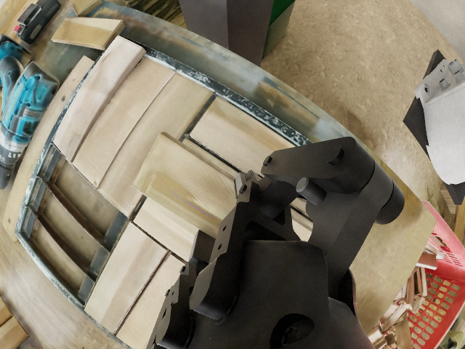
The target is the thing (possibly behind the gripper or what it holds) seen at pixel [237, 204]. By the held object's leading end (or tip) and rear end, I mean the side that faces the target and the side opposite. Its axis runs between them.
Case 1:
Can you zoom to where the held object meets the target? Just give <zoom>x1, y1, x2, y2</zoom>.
<zoom>120, 89, 380, 349</zoom>
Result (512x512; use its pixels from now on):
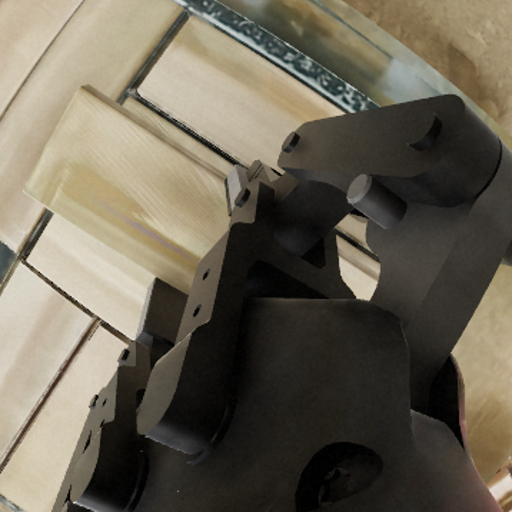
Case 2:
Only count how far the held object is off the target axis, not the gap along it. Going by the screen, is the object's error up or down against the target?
The error is down on the screen.
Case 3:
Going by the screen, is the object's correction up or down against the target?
The correction is up on the screen.
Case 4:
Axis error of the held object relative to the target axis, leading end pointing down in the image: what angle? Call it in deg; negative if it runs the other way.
-18
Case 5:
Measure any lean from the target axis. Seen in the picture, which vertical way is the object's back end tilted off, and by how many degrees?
Down, 18°
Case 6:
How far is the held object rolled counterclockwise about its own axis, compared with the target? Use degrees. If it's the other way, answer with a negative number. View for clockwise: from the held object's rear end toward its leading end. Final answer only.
0
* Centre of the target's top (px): (232, 227)
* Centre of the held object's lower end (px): (224, 240)
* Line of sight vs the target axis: 5 deg
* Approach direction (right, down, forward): [0.01, 0.06, 1.00]
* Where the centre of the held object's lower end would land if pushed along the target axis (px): (224, 233)
